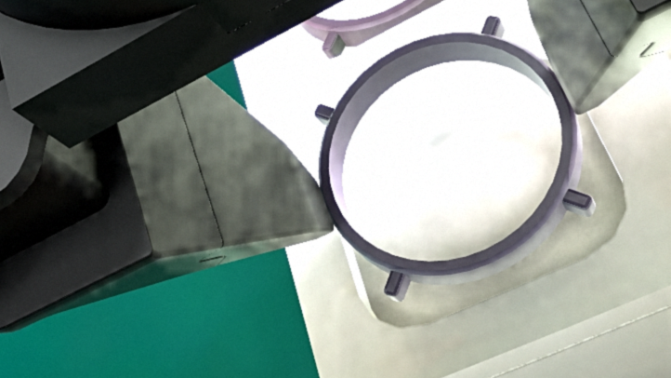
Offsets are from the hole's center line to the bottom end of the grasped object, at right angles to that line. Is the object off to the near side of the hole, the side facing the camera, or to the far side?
near
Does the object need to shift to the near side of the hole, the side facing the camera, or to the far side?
far
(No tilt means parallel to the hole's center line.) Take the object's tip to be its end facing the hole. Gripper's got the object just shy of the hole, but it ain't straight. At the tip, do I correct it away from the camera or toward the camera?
Toward
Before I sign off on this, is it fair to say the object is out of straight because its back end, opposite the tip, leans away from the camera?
No
